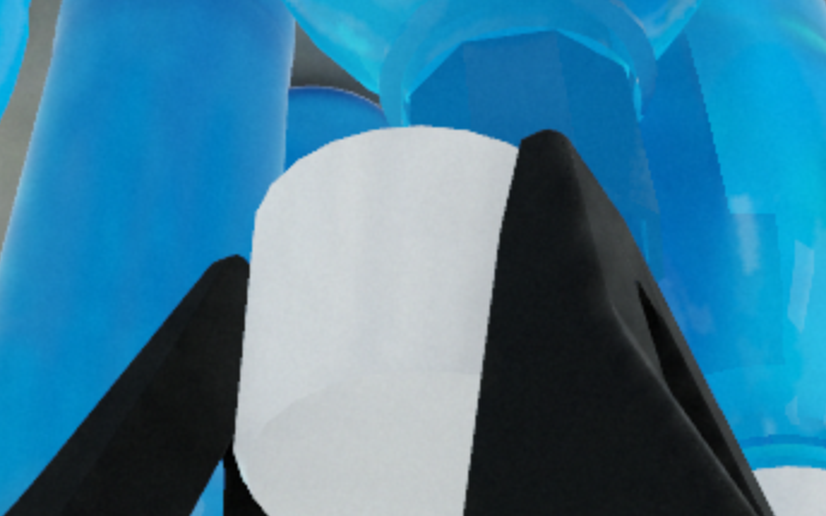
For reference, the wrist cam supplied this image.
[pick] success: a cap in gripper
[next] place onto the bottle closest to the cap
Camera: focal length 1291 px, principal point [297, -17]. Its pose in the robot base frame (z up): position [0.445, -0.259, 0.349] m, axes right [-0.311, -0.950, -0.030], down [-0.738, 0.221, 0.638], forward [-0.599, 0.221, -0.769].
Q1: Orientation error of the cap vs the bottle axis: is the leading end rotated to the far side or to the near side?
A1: Far side

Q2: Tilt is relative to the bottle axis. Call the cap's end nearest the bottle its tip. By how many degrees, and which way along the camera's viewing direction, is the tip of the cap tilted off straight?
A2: 2° away from the camera

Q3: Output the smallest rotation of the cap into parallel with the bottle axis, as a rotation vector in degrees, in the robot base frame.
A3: [0, -2, 0]

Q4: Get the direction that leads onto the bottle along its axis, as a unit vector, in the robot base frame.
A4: [0.00, 0.00, -1.00]

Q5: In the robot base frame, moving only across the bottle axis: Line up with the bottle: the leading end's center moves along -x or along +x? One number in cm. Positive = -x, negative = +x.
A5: 1.12

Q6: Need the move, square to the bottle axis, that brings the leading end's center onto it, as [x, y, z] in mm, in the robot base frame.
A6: [-11.2, -10.1, 0.0]

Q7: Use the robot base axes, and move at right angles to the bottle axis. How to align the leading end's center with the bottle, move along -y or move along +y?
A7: -y

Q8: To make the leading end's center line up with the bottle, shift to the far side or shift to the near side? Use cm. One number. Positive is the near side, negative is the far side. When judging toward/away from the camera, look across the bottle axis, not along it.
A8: -0.94

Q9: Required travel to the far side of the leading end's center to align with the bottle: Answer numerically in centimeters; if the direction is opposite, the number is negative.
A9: 0.94
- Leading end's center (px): [416, 243]
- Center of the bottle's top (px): [541, 260]
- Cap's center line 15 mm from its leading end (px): [421, 381]
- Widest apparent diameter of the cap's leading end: 329 px
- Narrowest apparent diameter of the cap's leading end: 218 px
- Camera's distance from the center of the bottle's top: 13.4 cm
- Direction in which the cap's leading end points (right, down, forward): [0.04, -0.62, 0.79]

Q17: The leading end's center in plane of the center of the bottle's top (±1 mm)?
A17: No
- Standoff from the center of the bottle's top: 0.44 cm
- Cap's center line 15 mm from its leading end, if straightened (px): [423, 383]
